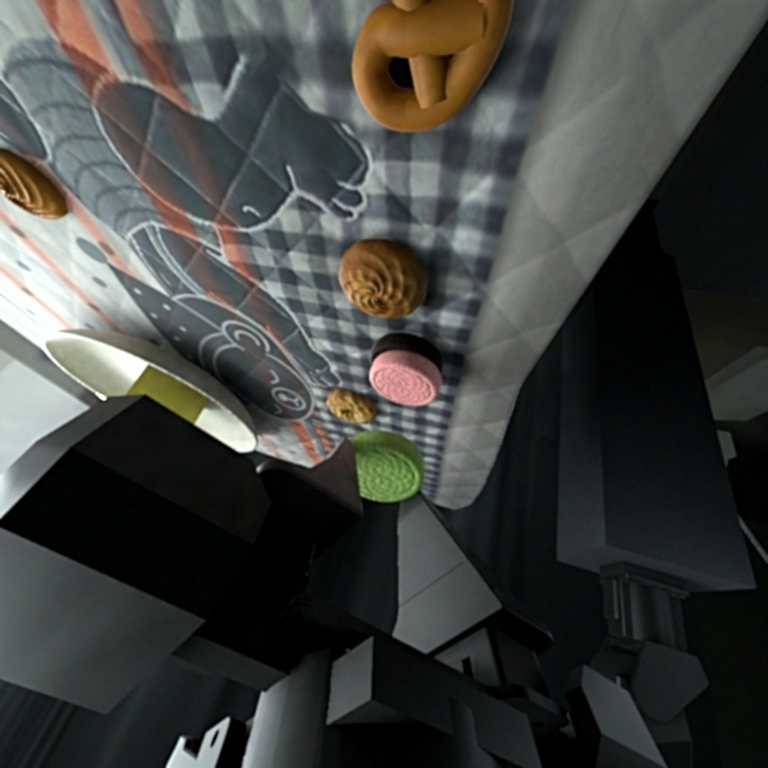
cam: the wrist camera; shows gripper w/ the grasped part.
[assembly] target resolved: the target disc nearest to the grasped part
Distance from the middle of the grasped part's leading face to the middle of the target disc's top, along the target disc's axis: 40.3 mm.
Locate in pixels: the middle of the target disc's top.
(402, 387)
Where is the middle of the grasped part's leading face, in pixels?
(383, 460)
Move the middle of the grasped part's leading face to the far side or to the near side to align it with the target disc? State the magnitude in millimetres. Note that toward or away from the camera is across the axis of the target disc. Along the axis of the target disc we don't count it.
Near side, 6.1 mm
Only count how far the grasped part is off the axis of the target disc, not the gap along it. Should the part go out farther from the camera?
No
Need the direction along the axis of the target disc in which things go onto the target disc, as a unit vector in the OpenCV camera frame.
[0.29, -0.80, 0.52]
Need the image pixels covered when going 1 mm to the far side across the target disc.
1.0
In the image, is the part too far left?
No
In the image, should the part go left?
Yes
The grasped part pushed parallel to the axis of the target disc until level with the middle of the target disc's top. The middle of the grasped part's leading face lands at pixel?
(404, 394)
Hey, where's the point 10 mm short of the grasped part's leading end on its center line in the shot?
(380, 475)
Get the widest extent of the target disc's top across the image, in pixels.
70 px
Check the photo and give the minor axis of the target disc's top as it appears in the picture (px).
37 px
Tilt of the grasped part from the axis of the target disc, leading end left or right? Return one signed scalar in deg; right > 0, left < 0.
-4
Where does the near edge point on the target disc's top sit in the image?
(408, 368)
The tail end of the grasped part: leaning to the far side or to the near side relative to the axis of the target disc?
Near side
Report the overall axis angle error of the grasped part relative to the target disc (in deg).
23 deg
